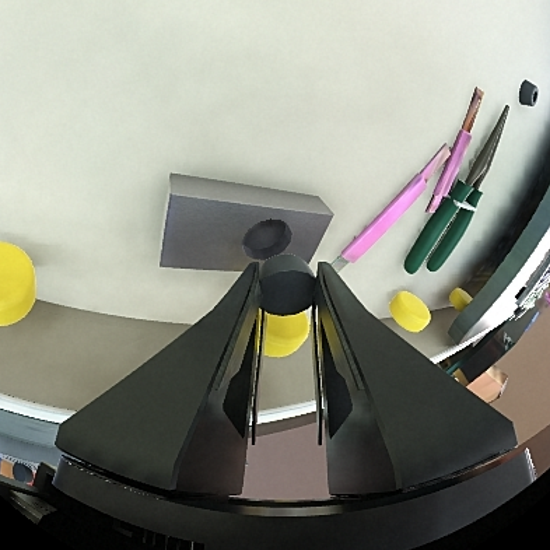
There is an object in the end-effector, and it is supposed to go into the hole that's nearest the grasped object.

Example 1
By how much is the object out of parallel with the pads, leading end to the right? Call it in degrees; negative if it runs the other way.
-6
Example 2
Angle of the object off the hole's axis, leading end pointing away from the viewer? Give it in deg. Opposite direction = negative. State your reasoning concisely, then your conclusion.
Leading end at [283, 272]
10 mm back along its center line: [286, 291]
If it were straight, that would be at [293, 292]
The difference has a component of 2.9 px toward the viewer
At about 1.64 px/mm, that's 2.9 / 1.64 = 1.8 mm
Its tail end leans asin(1.8 / 10) = 10° that way, so its leading end points away from the viewer
Answer: 10
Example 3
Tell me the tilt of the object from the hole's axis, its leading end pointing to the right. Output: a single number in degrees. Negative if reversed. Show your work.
Leading end at [283, 272]
10 mm back along its center line: [286, 291]
If it were straight, that would be at [293, 292]
The difference has a component of 5.8 px to the left
At about 2.93 px/mm, that's 5.8 / 2.93 = 2.0 mm
Its tail end leans asin(2.0 / 10) = 12° that way, so its leading end points to the right
Answer: 12
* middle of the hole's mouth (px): [267, 240]
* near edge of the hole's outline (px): [258, 222]
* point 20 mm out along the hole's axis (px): [284, 274]
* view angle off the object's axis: 42°
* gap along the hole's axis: 19.2 mm
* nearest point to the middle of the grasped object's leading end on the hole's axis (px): [283, 272]
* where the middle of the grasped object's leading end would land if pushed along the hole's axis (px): [267, 239]
